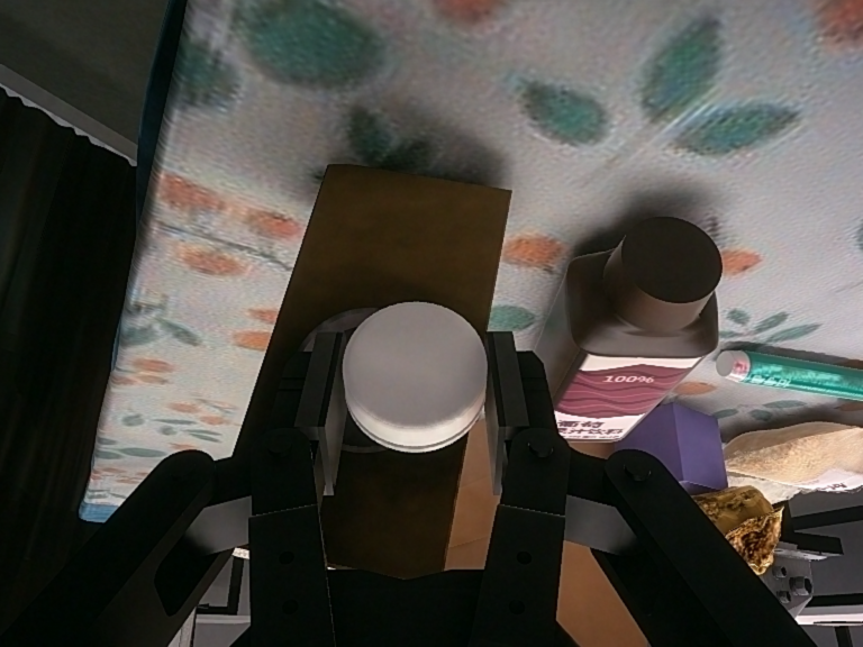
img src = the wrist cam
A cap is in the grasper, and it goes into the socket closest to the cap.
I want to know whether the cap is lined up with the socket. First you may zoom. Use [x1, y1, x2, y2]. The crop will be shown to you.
[220, 150, 660, 590]
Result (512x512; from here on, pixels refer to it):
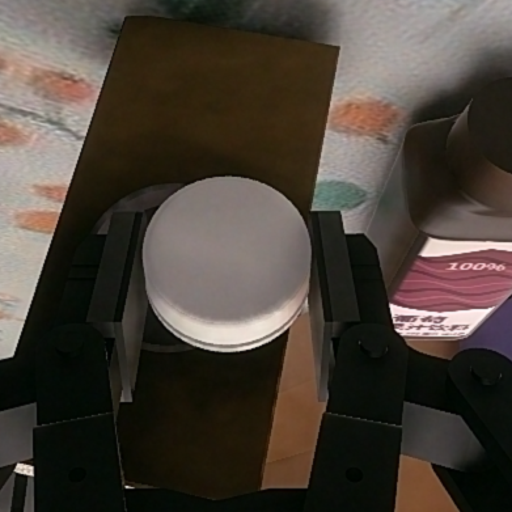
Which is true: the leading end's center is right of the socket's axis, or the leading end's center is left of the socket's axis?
Right
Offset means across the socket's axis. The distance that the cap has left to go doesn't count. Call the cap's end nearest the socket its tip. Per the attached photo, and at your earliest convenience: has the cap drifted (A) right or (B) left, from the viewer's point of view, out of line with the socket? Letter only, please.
A
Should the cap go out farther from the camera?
Yes
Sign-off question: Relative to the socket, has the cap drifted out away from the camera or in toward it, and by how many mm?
In toward the camera, 7.1 mm
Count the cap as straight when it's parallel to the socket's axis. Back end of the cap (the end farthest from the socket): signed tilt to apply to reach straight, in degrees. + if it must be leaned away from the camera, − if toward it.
-5°
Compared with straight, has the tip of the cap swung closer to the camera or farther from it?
closer
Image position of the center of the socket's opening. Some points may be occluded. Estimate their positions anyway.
[171, 263]
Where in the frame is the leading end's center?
[228, 273]
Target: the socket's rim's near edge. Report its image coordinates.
[181, 344]
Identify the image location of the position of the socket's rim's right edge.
[253, 252]
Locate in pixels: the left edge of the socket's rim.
[87, 275]
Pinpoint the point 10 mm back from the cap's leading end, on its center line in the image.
[227, 254]
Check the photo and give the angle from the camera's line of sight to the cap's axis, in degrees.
25°
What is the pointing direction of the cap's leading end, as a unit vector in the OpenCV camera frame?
[0.00, 0.50, 0.86]
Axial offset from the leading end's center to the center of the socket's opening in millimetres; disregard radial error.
7.0 mm
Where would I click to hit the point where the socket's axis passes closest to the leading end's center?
[168, 252]
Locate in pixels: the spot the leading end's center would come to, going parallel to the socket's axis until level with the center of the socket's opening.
[228, 284]
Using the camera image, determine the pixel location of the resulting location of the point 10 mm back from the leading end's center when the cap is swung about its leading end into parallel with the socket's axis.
[227, 257]
